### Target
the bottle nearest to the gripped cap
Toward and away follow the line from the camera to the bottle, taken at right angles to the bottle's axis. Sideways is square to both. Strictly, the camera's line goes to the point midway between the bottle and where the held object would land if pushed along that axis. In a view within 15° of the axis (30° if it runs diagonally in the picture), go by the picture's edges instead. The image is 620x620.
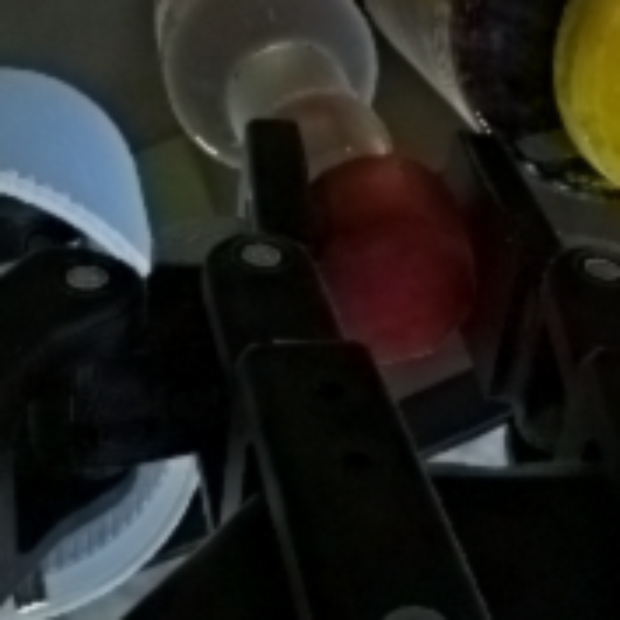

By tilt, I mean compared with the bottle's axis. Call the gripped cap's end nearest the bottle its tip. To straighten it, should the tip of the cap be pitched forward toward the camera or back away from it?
The tip should be pitched back away from the camera.

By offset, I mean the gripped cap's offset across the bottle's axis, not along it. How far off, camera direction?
6.4 mm too close to the camera.

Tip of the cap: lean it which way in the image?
Left

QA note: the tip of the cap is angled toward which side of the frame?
Right

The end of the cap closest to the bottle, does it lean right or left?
It leans right.
